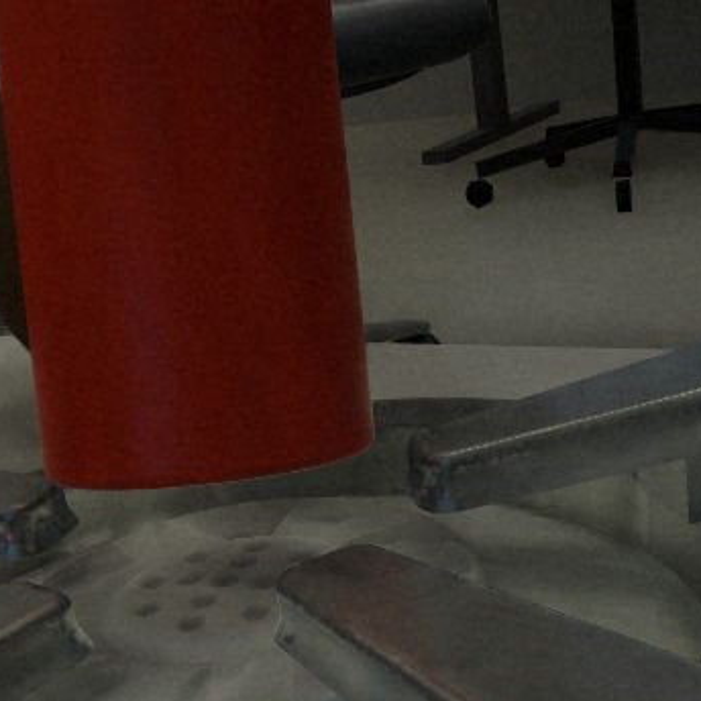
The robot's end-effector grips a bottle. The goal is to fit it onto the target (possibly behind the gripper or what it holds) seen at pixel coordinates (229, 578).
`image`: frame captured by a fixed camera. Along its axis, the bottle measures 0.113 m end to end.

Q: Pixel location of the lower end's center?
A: (210, 464)
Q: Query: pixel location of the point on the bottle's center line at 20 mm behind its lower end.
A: (189, 278)
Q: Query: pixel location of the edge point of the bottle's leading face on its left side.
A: (47, 483)
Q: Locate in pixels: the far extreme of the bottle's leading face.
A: (203, 447)
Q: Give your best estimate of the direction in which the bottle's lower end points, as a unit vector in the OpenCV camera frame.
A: [0.11, 0.98, 0.14]
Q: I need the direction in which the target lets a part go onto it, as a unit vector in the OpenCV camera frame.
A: [0.19, 0.92, 0.35]
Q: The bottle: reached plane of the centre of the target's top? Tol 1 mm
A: no
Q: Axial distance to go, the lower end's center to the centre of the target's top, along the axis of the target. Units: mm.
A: 15.1 mm
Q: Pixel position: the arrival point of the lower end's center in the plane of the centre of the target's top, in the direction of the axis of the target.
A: (236, 588)
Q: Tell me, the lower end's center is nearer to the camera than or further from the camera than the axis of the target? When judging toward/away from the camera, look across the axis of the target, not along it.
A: nearer
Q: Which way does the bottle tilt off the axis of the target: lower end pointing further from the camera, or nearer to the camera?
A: nearer
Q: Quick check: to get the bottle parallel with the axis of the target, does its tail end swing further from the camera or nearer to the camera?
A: nearer
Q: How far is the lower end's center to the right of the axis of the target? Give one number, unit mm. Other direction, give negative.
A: 0.5
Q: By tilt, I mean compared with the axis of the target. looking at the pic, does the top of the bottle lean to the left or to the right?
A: right
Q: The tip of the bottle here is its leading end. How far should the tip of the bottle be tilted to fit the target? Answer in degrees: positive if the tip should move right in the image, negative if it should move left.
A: +5°
